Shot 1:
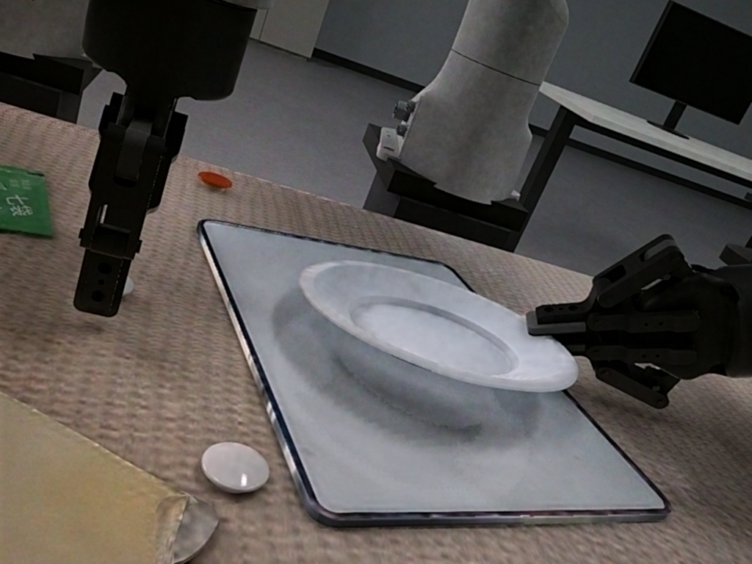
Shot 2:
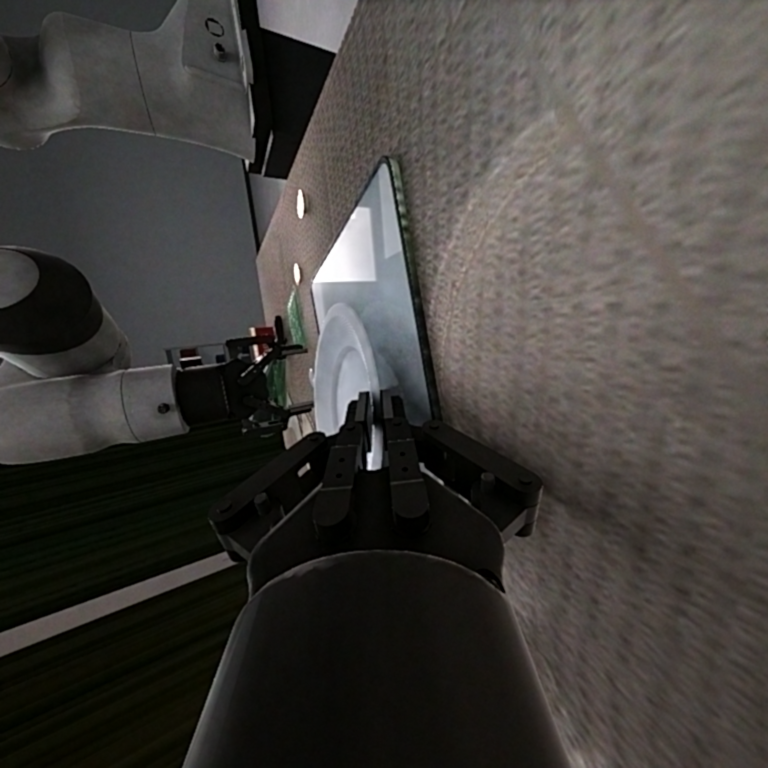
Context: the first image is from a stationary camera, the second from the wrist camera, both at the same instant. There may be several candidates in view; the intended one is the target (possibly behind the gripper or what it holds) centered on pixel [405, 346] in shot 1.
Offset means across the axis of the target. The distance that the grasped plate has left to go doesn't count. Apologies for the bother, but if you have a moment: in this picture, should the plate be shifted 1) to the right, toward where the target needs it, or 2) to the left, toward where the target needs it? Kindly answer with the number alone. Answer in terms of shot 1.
2

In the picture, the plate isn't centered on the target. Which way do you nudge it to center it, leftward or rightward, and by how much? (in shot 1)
Leftward, 13 mm

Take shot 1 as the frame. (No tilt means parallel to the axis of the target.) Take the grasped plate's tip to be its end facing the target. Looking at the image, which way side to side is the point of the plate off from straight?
Right

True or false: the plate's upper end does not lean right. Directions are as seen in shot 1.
true

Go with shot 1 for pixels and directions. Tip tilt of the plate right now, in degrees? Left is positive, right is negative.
-4°

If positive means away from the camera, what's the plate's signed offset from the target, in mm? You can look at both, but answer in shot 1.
-6 mm

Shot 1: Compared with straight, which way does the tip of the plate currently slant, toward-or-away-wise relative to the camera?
Toward the camera

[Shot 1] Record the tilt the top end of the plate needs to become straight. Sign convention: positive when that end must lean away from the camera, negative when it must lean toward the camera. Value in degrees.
-6°

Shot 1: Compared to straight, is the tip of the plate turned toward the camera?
Yes
